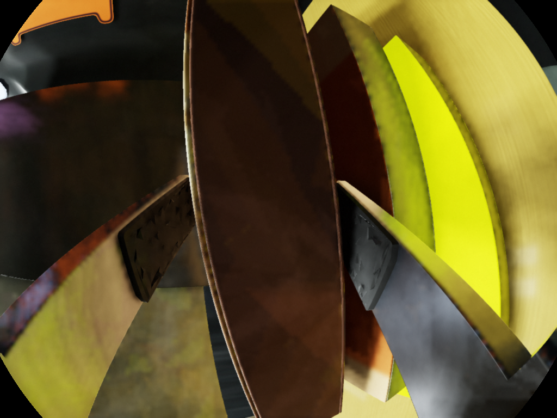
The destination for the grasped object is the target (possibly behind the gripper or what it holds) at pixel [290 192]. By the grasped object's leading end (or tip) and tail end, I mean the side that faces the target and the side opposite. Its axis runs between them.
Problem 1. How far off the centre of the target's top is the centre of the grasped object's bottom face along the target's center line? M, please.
0.0322 m
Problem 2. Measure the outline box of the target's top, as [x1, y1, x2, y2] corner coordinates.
[251, 3, 385, 404]
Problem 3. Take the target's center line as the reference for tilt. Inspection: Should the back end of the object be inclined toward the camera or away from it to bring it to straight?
The back end should be inclined 1.8° toward the camera.
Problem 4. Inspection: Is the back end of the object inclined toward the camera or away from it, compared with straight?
The back end is inclined 1.8° away from the camera.
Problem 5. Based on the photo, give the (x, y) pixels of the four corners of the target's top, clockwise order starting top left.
x=330, y=3, x=385, y=404, x=260, y=318, x=251, y=115
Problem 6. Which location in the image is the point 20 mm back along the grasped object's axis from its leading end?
x=221, y=161
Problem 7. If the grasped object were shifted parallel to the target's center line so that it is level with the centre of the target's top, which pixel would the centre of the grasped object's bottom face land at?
x=295, y=162
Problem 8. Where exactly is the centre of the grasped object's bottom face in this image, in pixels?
x=252, y=158
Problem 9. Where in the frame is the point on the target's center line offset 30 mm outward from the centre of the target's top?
x=250, y=190
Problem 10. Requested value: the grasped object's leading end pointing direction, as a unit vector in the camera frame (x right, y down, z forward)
[0.92, -0.16, 0.36]
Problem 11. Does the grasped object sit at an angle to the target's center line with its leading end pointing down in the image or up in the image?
Up
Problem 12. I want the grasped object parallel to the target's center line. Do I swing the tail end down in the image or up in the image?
Up
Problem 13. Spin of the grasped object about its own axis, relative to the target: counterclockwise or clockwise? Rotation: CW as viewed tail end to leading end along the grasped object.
Clockwise
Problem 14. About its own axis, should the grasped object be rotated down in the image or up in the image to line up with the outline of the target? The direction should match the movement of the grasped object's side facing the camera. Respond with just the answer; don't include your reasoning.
Up
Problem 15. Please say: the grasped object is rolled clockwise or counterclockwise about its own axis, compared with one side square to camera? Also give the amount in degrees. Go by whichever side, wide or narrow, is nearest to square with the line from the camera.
9.1° counterclockwise
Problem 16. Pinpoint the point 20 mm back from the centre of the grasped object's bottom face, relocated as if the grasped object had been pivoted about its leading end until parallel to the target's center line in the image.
x=221, y=155
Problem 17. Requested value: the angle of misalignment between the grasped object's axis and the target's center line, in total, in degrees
10.4
